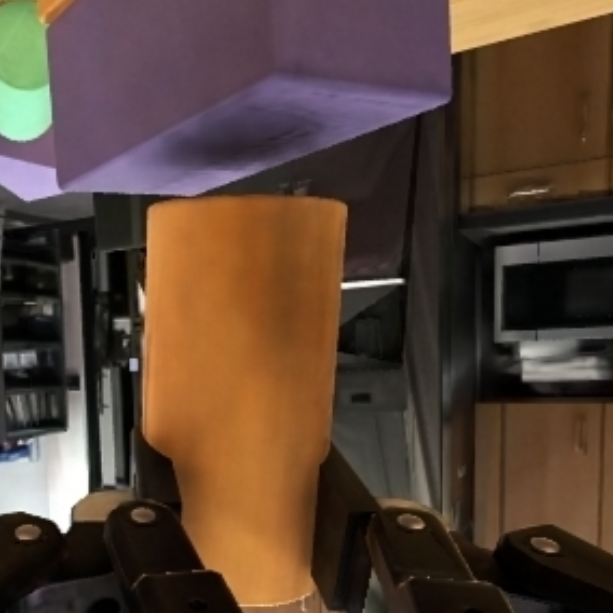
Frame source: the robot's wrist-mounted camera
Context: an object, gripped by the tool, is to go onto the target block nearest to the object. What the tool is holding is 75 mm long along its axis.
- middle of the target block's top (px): (223,154)
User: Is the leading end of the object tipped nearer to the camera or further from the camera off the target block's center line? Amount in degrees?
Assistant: nearer, 3.9 degrees
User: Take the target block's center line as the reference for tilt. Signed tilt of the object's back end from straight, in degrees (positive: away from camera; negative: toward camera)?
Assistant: +3.9°
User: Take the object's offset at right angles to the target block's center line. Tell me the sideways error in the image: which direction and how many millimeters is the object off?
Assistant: Right, 4 mm
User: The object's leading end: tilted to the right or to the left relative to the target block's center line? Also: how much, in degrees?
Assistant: right, 5.2 degrees
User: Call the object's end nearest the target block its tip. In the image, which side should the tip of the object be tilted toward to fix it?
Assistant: Left
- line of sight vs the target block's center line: 76.6 degrees
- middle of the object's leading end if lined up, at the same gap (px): (225,212)
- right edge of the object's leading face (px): (347,205)
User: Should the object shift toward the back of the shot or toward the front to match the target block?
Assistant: Toward the back
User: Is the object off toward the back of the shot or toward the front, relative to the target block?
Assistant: Toward the front
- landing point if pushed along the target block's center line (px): (242,146)
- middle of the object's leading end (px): (245,206)
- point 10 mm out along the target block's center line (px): (225,205)
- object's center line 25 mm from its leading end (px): (238,334)
